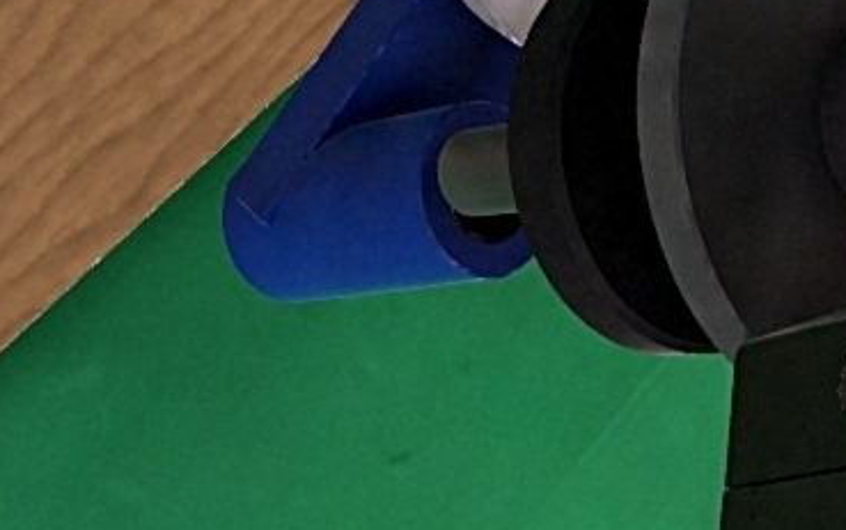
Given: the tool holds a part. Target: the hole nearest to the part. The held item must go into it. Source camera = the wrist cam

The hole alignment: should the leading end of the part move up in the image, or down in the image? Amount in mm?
Down, 2 mm
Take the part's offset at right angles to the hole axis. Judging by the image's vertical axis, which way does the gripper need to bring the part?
Down
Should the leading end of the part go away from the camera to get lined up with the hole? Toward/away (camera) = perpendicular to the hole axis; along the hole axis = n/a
Yes
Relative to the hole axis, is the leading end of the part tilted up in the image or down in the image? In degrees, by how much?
Up, 1 deg
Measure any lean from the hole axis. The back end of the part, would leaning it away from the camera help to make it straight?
Yes
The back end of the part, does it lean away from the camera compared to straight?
No
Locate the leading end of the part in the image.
(467, 173)
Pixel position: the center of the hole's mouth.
(488, 188)
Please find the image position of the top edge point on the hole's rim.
(482, 142)
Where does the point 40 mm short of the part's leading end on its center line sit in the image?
(792, 134)
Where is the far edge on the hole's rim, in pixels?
(522, 183)
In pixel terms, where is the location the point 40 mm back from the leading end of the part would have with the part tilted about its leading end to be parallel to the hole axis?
(803, 127)
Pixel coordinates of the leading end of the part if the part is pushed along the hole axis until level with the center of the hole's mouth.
(444, 176)
